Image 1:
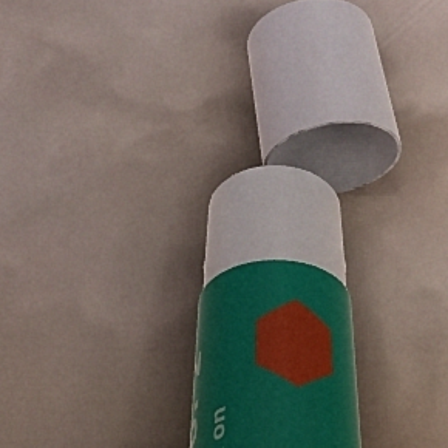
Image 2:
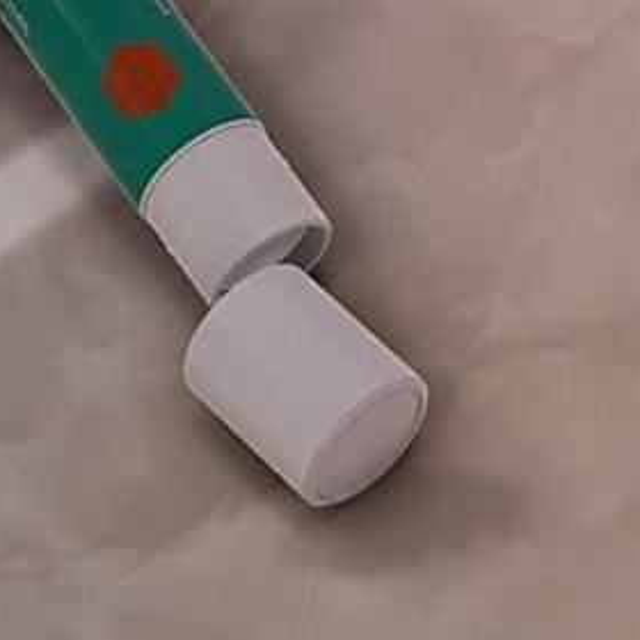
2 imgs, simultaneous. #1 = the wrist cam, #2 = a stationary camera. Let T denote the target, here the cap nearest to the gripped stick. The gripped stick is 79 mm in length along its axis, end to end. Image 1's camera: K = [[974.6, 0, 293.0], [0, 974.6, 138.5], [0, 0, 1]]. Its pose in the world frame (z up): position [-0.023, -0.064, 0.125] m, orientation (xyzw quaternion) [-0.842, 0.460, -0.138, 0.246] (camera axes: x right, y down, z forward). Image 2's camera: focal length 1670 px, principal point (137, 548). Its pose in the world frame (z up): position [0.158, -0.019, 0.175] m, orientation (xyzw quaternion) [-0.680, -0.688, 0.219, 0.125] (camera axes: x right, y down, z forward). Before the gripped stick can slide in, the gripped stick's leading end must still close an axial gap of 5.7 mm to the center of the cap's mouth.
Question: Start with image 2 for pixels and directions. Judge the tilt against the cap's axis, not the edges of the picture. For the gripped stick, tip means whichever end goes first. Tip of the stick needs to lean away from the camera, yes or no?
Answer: No
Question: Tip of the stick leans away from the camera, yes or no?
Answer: Yes
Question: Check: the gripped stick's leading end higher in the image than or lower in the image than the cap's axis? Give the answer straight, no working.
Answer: higher
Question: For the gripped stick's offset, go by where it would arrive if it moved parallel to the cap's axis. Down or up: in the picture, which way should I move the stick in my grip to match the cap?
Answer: down
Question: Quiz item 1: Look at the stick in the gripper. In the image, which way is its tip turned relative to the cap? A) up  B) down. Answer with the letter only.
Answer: B
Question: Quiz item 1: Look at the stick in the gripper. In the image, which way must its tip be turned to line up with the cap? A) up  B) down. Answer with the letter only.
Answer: A
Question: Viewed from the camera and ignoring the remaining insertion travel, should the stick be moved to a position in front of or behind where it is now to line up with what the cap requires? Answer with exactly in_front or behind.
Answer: in_front
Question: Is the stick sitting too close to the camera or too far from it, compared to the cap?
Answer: Too far
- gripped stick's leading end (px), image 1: (274, 208)
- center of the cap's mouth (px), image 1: (332, 160)
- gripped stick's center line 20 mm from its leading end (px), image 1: (275, 333)
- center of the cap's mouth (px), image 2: (246, 331)
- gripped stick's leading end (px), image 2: (273, 270)
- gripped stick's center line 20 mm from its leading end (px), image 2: (186, 150)
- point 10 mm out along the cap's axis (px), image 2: (194, 282)
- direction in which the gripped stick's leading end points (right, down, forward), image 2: [0.53, 0.80, -0.28]
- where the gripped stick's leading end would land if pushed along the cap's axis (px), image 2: (303, 297)
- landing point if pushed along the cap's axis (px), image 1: (269, 172)
